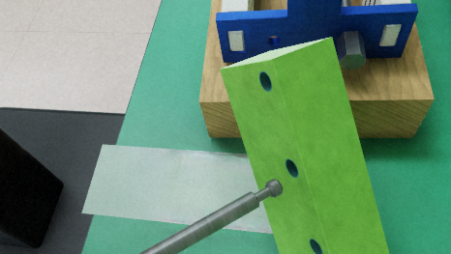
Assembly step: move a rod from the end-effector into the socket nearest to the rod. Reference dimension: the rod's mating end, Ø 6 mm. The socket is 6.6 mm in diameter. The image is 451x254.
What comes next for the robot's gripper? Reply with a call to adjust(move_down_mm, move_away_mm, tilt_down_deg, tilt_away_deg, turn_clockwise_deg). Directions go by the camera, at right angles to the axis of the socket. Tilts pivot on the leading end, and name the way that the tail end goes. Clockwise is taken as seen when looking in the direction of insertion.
adjust(-3.2, -0.4, -2, -6, 0)
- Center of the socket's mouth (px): [291, 168]
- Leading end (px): [279, 185]
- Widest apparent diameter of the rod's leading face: 18 px
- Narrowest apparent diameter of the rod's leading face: 6 px
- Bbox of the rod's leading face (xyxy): [274, 177, 284, 193]
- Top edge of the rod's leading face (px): [274, 177]
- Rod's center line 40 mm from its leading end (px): [175, 243]
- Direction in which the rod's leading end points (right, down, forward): [0.86, -0.43, 0.27]
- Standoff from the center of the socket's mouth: 7 mm
